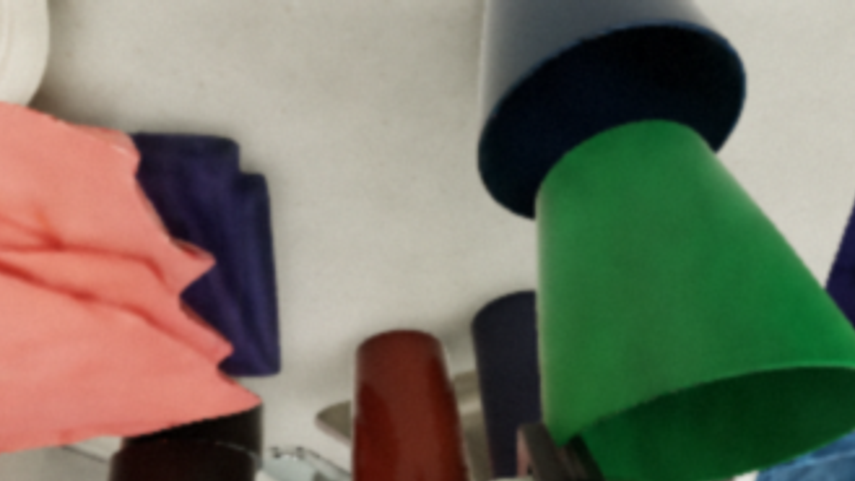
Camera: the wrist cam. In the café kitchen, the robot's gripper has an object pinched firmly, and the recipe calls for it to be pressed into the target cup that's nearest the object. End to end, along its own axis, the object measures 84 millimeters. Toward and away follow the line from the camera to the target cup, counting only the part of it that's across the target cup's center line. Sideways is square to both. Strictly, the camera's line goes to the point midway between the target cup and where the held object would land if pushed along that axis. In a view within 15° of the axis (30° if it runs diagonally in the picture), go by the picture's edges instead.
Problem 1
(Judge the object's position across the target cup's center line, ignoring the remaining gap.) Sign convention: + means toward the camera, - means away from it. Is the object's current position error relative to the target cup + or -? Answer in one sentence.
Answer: The error is -.
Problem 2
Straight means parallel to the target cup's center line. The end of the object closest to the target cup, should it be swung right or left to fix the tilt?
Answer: It should be swung right.
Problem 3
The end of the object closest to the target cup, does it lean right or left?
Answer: It leans left.
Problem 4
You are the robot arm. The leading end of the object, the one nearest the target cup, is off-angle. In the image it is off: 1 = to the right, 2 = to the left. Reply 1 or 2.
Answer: 2
